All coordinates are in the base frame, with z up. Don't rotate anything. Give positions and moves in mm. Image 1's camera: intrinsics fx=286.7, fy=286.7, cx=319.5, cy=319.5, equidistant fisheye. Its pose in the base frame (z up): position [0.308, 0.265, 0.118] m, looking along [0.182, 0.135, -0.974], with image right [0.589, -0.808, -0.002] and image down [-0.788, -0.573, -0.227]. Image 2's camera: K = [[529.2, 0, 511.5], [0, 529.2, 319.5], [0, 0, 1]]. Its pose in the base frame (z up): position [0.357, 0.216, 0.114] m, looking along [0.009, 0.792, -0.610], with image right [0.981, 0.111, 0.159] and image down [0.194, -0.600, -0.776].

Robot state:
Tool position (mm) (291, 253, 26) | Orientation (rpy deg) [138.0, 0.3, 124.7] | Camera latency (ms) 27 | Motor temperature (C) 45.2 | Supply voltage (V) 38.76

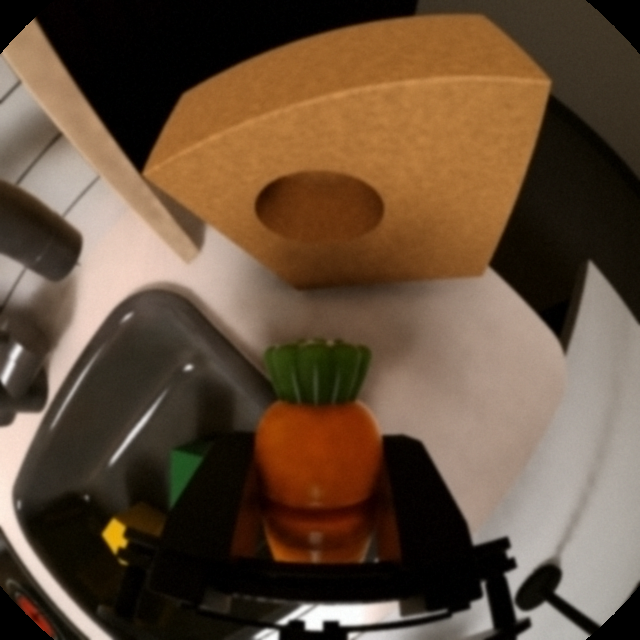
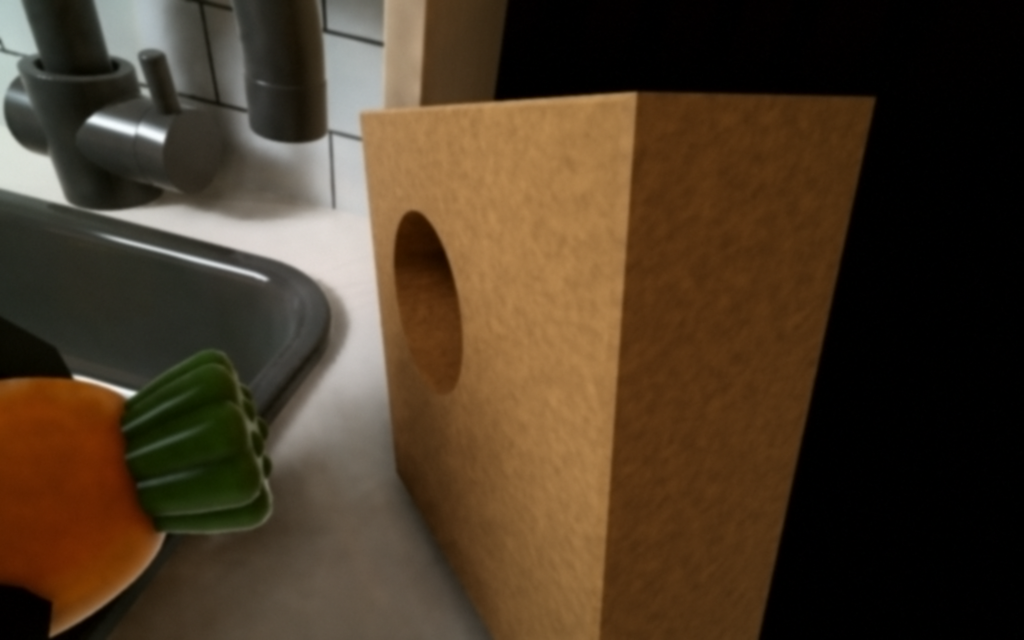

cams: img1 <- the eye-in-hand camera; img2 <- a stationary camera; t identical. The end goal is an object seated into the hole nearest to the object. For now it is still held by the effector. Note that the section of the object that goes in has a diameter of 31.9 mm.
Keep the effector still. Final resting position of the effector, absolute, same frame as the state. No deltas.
(291, 253, 26)

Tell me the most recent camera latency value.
27 ms
